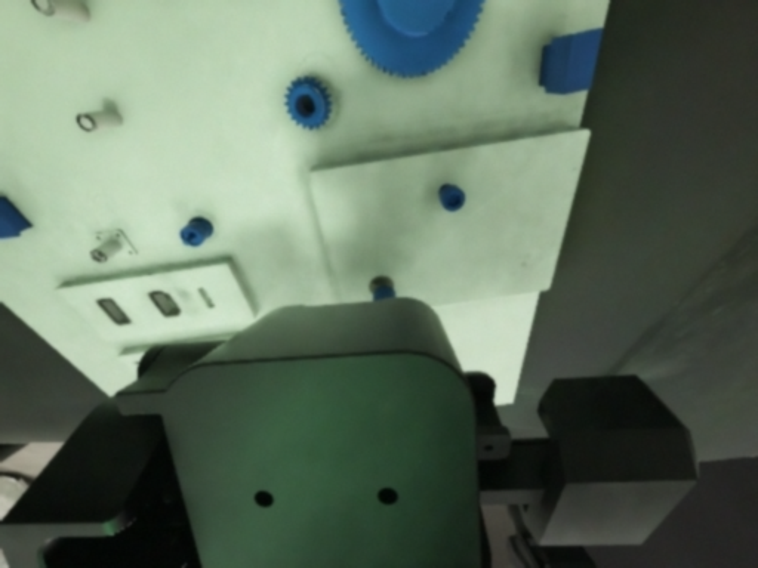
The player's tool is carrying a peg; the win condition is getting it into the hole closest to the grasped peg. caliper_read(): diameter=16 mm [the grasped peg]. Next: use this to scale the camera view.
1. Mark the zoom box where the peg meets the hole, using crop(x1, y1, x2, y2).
crop(350, 220, 500, 370)
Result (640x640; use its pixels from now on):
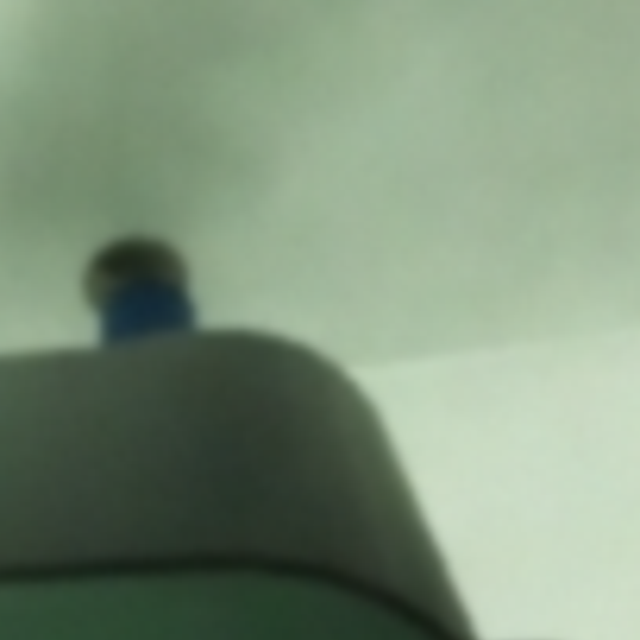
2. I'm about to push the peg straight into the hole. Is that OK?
No. Tilt the peg's back end 5 degrees right and 4 degrees closer to the camera, pivoting on its leading end. Shift the peg 1.3 mm left and 4.3 mm closer to the camera. Then guide it straight in.
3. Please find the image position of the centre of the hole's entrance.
(136, 283)
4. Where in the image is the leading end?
(148, 315)
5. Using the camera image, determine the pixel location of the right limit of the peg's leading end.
(197, 312)
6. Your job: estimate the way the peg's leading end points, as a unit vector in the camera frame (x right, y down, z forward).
[0.02, -0.64, 0.77]
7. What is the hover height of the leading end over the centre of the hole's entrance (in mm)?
3.3 mm
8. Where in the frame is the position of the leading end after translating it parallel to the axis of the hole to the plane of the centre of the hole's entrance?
(146, 303)
